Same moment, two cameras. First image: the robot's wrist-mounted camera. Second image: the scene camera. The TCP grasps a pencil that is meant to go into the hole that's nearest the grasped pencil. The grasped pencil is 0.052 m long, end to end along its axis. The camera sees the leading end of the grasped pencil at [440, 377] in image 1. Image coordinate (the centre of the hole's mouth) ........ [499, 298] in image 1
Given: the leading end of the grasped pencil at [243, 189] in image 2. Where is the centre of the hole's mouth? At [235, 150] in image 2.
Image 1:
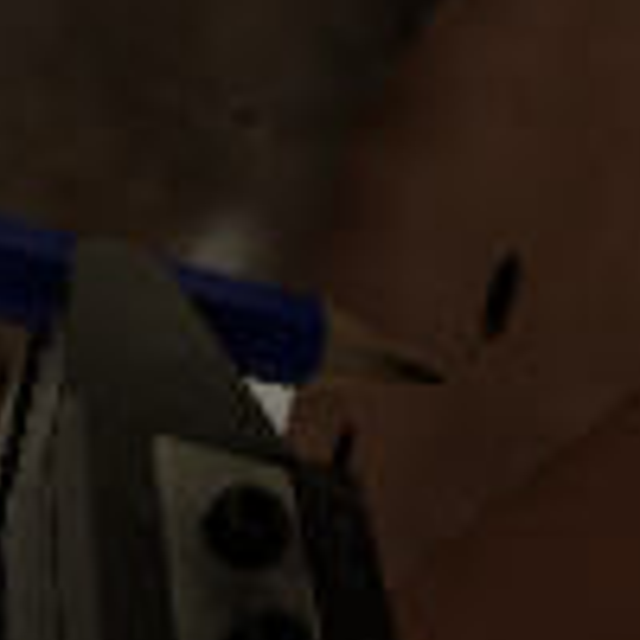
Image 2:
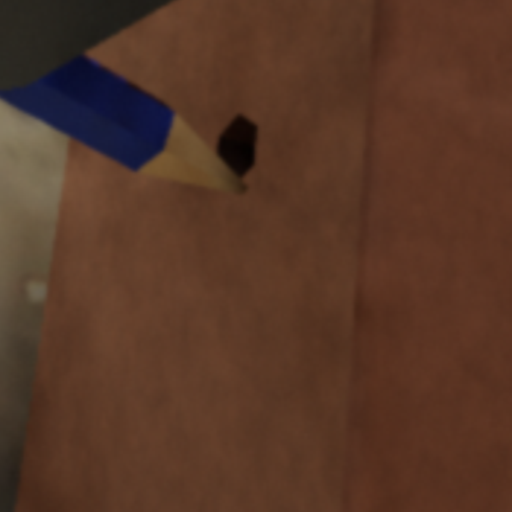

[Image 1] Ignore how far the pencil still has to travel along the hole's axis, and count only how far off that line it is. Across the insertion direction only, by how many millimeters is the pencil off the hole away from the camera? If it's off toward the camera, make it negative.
+2.3 mm

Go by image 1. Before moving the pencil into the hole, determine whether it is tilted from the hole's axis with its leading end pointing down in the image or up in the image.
Up

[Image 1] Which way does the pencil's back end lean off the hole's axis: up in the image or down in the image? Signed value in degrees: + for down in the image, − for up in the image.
2

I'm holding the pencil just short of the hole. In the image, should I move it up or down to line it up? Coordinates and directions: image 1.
up

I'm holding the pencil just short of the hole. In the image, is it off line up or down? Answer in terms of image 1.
down

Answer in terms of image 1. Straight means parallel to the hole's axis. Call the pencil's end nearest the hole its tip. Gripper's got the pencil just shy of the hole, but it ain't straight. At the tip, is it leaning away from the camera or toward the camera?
Away

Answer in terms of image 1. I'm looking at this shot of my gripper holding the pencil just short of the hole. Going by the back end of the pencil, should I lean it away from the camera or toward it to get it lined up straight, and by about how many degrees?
Away from the camera, 15°
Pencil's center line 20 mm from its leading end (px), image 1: [238, 327]
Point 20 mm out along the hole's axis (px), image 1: [283, 230]
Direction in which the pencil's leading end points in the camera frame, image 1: [0.85, 0.28, 0.43]
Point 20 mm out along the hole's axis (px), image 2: [77, 112]
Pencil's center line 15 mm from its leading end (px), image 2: [136, 128]
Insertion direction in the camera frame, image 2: [0.91, 0.20, 0.36]
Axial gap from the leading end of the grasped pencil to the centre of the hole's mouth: 2.4 mm
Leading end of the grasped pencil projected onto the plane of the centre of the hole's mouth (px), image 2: [262, 193]
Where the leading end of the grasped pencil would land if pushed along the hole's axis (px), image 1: [466, 385]
